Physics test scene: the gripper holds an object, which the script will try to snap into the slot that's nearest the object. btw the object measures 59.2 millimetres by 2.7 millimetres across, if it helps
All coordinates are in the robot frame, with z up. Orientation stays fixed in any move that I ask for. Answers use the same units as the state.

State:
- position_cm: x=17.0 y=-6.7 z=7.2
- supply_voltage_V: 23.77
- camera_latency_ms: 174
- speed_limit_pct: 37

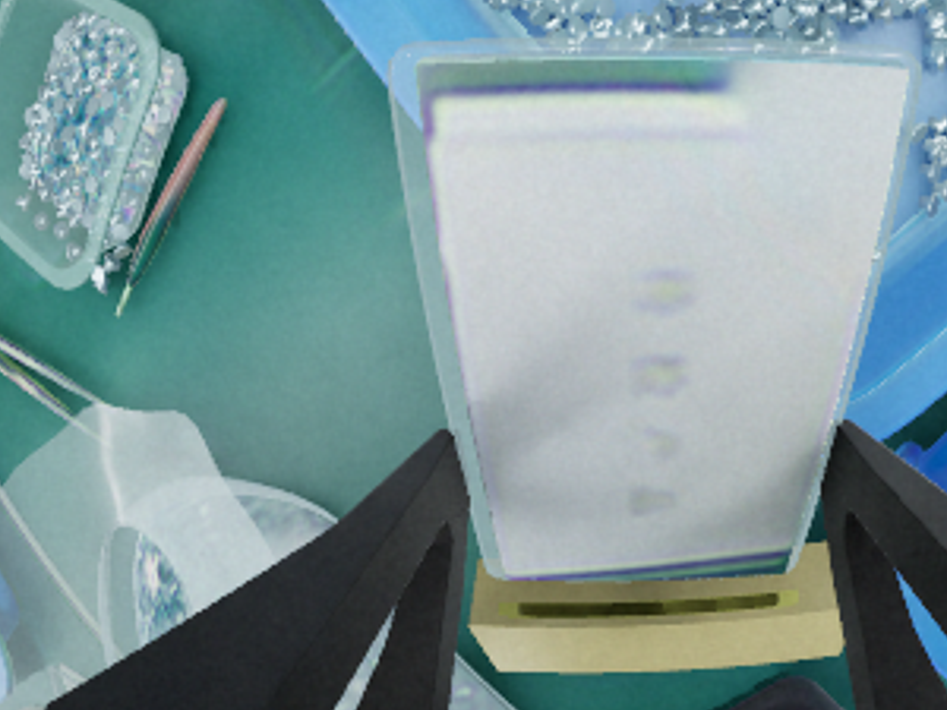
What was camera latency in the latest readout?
174 ms

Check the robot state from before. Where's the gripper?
x=17.0 y=-6.7 z=7.2

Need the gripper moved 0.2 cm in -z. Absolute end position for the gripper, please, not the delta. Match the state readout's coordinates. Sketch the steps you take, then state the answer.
Now at x=17.0 y=-6.7 z=7.2
Move by x=0.0 y=0.0 z=-0.2
x: 17.0 + 0.0 = 17.0
y: -6.7 + 0.0 = -6.7
z: 7.2 - 0.2 = 7.0
Answer: x=17.0 y=-6.7 z=7.0
